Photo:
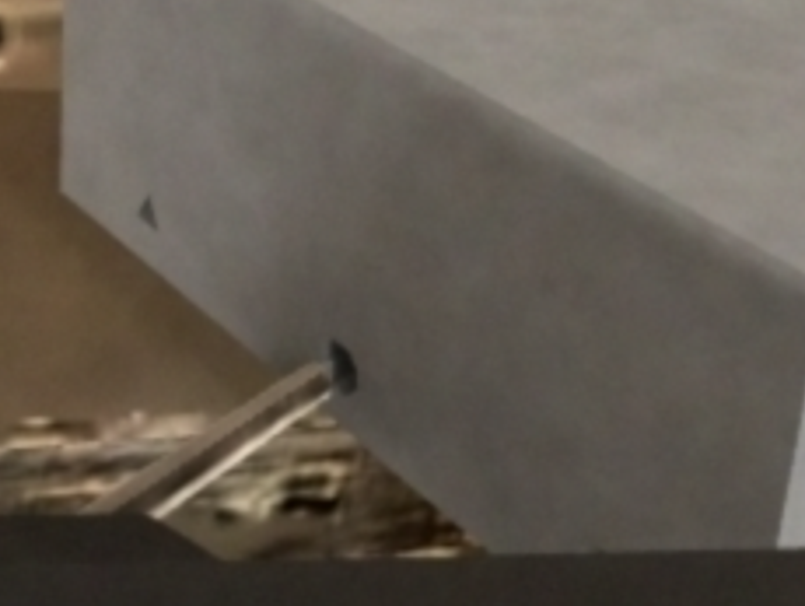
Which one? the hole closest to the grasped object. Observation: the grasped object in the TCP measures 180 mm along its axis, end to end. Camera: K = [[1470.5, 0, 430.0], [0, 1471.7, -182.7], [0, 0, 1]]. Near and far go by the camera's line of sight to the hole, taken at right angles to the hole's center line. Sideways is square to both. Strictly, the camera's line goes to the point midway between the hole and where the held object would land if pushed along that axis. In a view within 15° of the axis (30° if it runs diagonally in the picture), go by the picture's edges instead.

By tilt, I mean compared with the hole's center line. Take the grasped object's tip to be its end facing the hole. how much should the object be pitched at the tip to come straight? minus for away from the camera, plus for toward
+6.7°
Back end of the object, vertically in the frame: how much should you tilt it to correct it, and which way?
4.7°, up
